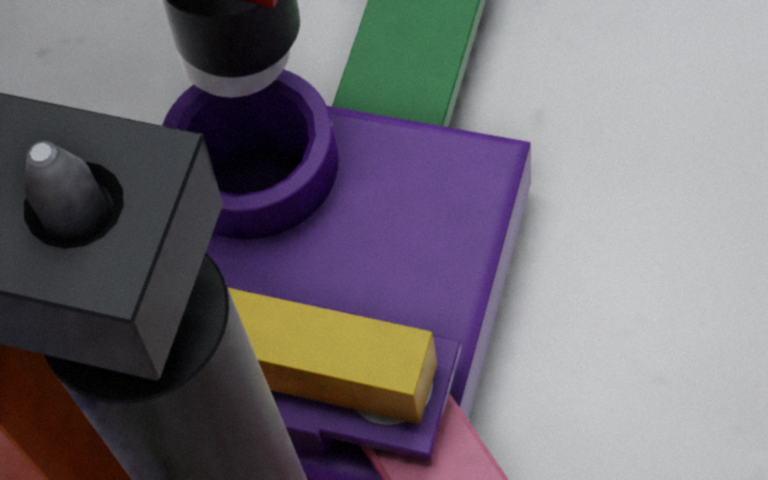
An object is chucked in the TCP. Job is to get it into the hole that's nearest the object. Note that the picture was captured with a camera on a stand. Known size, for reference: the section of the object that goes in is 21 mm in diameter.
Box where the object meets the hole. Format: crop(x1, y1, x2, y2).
crop(70, 0, 360, 290)
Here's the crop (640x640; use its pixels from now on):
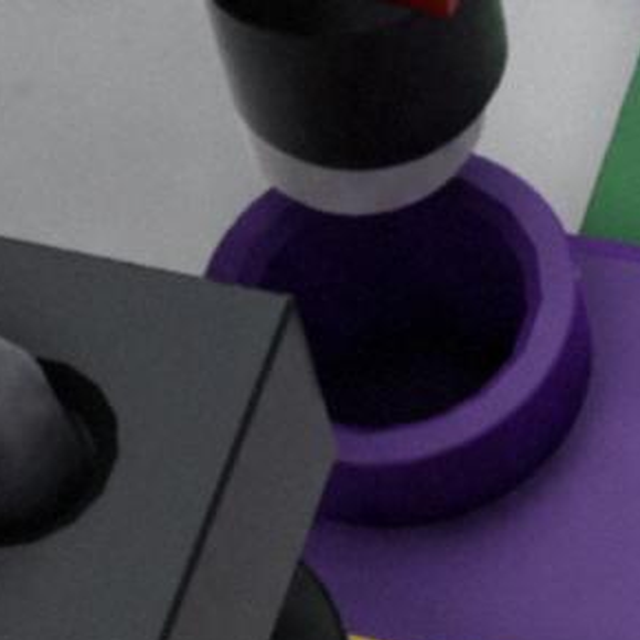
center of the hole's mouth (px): (385, 298)
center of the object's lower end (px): (368, 131)
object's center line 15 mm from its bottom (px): (341, 14)
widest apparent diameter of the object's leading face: 234 px
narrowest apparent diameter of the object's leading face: 177 px
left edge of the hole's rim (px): (239, 344)
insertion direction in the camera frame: [0.09, 0.49, 0.87]
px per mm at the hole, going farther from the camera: 9.4
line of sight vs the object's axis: 41°
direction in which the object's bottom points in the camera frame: [0.07, 0.54, 0.84]
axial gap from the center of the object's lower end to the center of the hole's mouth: 8.7 mm
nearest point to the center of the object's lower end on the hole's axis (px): (367, 242)
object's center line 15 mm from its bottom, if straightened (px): (335, 24)
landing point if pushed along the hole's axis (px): (386, 189)
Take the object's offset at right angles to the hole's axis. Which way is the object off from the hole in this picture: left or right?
right
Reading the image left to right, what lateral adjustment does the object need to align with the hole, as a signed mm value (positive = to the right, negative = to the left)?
-3.0 mm
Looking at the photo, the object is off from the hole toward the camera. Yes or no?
No
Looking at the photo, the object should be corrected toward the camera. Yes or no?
Yes
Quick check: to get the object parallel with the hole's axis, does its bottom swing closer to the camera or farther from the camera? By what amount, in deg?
farther, 3°
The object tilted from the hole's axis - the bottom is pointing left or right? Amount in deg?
left, 3°
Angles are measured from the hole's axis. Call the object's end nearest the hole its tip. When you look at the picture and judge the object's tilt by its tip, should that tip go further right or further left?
The tip should go further right.
